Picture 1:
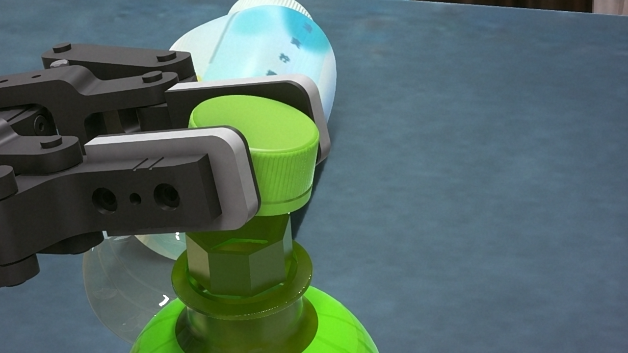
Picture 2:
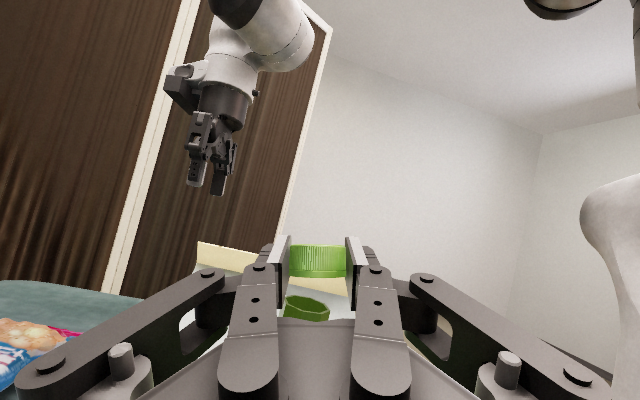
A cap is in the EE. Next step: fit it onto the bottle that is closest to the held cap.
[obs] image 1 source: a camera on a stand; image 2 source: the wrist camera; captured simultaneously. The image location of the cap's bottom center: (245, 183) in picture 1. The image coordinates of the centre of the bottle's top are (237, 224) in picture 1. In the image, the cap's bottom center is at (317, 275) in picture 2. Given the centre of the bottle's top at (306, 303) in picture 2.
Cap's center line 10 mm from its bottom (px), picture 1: (251, 145)
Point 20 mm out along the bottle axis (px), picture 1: (231, 153)
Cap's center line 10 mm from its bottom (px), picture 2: (317, 256)
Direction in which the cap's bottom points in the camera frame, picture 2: [-0.02, 0.98, -0.18]
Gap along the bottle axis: 14.1 mm
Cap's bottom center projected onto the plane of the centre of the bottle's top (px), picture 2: (310, 302)
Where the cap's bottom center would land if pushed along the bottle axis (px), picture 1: (249, 233)
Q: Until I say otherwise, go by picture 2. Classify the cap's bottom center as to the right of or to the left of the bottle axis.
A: Right
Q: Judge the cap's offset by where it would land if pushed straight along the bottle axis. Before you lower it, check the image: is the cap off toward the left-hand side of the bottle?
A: No
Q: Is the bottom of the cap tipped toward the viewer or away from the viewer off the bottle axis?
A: Toward
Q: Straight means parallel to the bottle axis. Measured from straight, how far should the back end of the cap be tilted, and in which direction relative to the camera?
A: 7.2°, toward the camera
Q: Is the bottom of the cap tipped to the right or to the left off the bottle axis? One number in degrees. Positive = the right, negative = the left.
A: 13.0
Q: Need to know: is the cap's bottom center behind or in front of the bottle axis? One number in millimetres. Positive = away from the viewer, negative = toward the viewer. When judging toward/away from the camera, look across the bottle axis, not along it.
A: 4.3
